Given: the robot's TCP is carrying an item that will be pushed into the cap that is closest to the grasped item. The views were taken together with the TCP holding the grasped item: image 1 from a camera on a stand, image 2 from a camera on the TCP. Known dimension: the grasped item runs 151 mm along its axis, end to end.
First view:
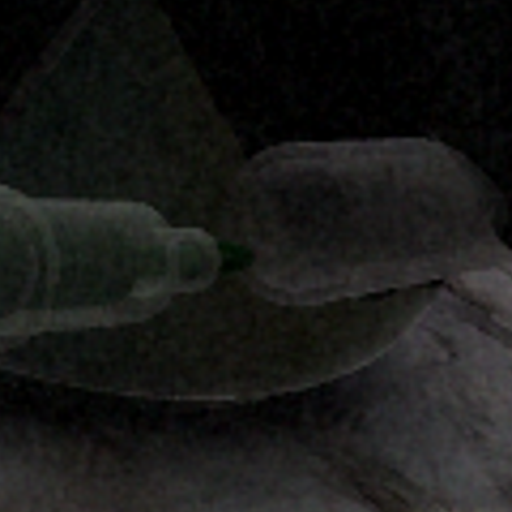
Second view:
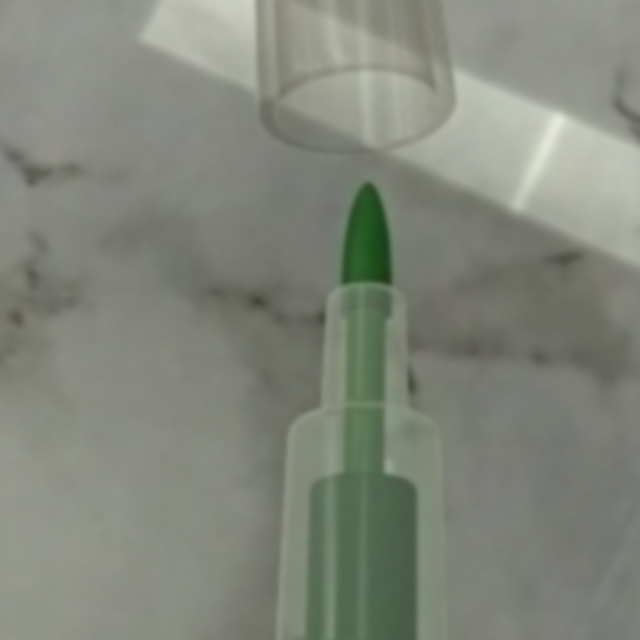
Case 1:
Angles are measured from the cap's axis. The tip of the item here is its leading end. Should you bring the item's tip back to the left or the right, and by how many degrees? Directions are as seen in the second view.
The left, 5°

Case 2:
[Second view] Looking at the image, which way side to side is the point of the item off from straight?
Right

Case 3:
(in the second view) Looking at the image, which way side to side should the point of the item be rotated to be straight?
Left

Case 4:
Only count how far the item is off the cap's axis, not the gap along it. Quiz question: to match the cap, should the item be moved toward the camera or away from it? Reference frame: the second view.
Toward it
